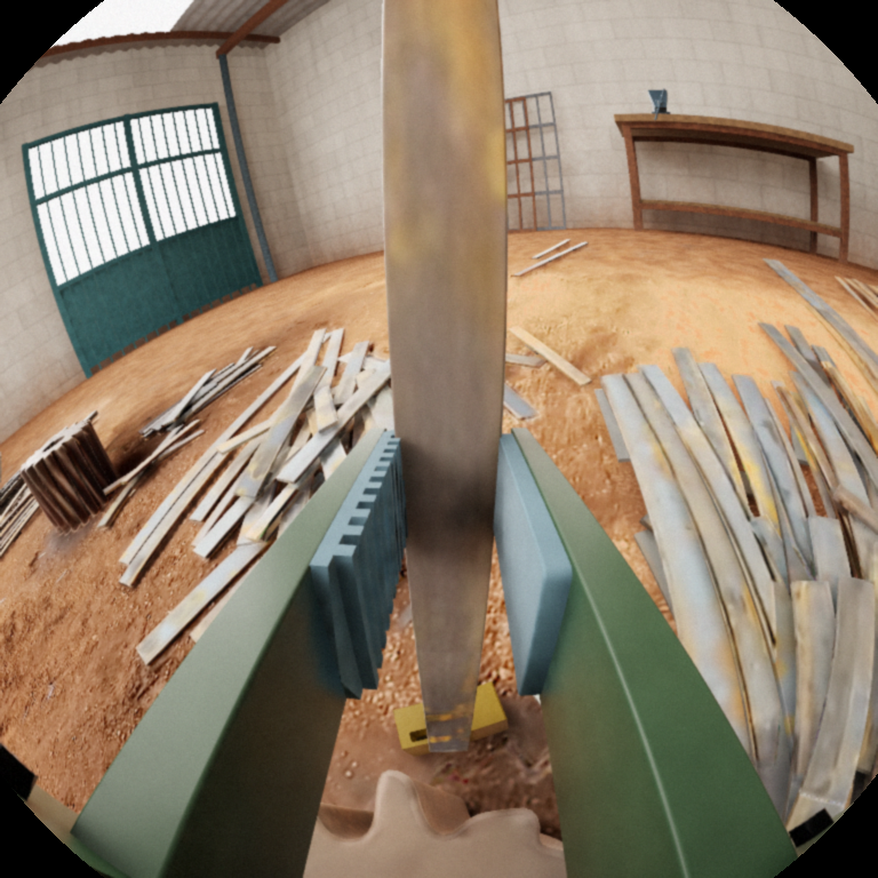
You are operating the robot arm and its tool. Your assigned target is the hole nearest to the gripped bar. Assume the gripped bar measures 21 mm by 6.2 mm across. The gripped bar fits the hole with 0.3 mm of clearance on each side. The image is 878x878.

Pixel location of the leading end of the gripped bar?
(448, 746)
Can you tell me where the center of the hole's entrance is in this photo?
(428, 733)
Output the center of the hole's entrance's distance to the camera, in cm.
24.3 cm
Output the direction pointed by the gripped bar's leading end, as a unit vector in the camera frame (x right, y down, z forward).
[0.02, 0.90, 0.44]
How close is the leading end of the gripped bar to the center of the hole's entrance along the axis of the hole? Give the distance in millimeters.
7 mm
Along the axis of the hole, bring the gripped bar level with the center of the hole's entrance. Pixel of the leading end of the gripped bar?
(450, 748)
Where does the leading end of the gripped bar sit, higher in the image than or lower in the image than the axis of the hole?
Lower
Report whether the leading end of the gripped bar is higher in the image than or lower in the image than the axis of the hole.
Lower
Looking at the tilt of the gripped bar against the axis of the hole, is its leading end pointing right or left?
Left
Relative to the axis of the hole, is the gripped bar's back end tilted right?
Yes
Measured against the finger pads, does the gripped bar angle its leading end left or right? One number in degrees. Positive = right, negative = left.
0
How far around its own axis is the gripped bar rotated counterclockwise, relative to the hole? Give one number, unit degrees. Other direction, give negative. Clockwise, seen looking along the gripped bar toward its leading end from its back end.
-13
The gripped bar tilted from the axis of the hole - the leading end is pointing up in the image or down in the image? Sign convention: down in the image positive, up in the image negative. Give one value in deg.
+7
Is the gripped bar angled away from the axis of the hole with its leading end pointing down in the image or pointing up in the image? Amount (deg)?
7° down
